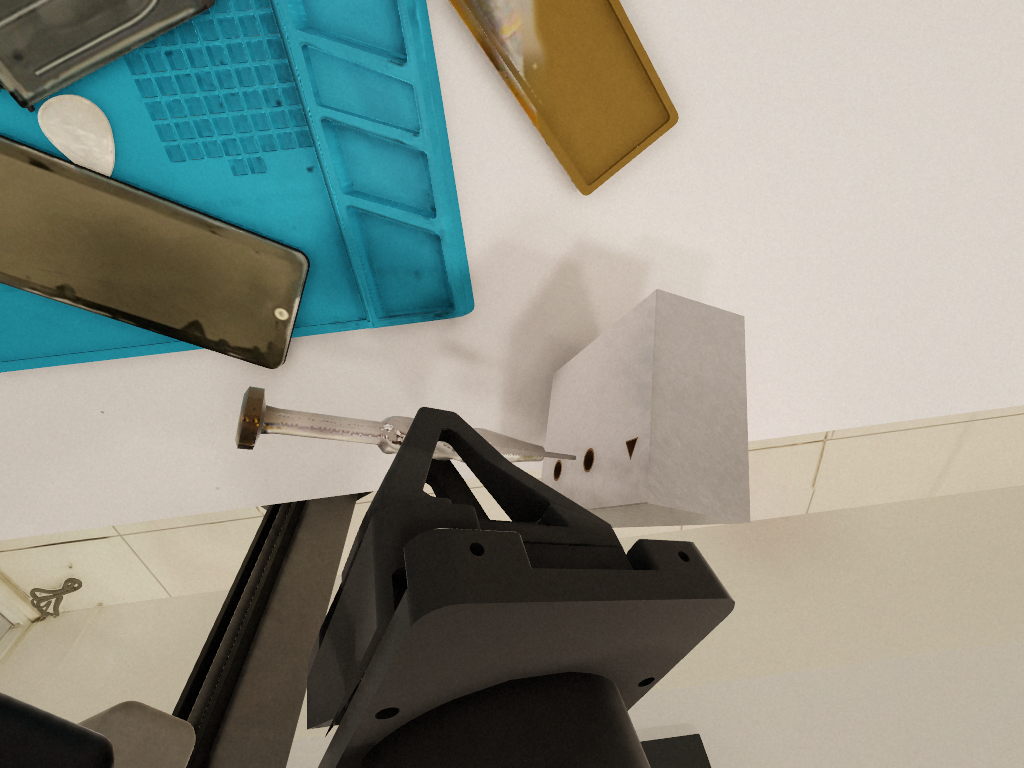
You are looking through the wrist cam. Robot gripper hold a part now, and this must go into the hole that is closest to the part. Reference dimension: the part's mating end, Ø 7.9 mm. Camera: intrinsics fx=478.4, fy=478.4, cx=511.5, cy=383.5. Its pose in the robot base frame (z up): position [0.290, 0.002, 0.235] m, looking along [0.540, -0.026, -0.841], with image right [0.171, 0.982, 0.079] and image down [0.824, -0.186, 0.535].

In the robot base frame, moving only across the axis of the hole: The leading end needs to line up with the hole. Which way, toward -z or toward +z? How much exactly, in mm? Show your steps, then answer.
Move toward the bottom of the picture ≈ -0.2 mm, along [0.70, -0.38, 0.61]
Move further from the camera ≈ -3.6 mm, along [0.53, -0.29, -0.80]
z: -0.2 × 0.61 + -3.6 × -0.8 = 2.8 mm
So: +z, 2.8 mm

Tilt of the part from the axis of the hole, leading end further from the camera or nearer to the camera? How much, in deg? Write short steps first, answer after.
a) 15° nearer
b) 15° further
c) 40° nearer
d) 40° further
If it were straight, the part would be seen about 67° from end-on
It's seen about 52° from end-on
Its back end leans 67 - 52 = 15° nearer to the camera, so its leading end points further from the camera
So: b

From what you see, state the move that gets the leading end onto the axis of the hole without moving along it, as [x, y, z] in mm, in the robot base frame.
[-2.1, 1.1, 2.7]

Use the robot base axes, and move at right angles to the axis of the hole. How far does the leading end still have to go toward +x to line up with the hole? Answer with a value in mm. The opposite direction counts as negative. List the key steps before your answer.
Move toward the bottom of the picture ≈ -0.2 mm, along [0.70, -0.38, 0.61]
Move further from the camera ≈ -3.6 mm, along [0.53, -0.29, -0.80]
x: -0.2 × 0.7 + -3.6 × 0.53 = -2.0 mm
So: -2.0

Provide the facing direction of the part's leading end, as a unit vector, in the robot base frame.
[0.55, 0.80, -0.25]

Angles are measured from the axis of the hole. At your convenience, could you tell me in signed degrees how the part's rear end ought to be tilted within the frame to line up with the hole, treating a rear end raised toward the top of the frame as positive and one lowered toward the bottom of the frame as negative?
+4°

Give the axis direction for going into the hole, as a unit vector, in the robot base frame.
[0.48, 0.88, 0.00]

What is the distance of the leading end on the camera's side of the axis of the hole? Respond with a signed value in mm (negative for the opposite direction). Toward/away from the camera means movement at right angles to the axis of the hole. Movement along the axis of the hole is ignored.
-3.6

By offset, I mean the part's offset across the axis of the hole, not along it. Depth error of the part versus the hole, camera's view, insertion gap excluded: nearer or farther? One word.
farther
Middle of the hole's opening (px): [588, 460]
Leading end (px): [574, 457]
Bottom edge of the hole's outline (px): [586, 470]
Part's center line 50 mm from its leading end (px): [470, 445]
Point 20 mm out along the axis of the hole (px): [545, 451]
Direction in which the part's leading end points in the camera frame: [0.86, 0.17, 0.49]
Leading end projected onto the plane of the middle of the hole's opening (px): [585, 460]
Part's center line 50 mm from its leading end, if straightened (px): [462, 434]
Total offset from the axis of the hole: 3.6 mm
